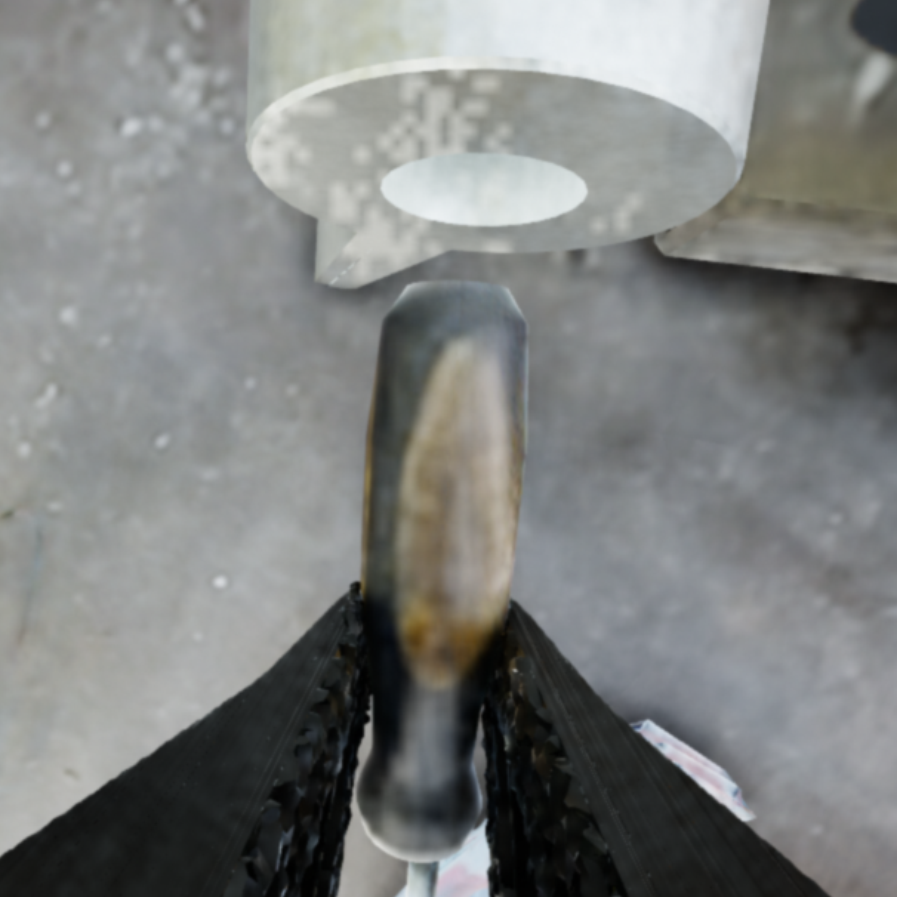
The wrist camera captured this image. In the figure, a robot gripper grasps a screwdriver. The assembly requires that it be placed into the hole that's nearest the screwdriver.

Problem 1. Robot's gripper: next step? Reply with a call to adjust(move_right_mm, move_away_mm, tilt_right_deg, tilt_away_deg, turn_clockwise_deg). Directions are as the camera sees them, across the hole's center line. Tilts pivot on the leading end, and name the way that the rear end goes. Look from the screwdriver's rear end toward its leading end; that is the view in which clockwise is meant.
adjust(2.1, -6.3, 0, 0, 0)
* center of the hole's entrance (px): (481, 196)
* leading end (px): (458, 282)
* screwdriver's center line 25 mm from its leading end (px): (444, 454)
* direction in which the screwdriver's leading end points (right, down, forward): [0.07, -0.99, -0.15]
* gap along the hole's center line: 9.7 mm
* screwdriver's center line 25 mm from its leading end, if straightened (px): (443, 454)
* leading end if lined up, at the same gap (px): (474, 273)
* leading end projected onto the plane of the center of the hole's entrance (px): (464, 210)
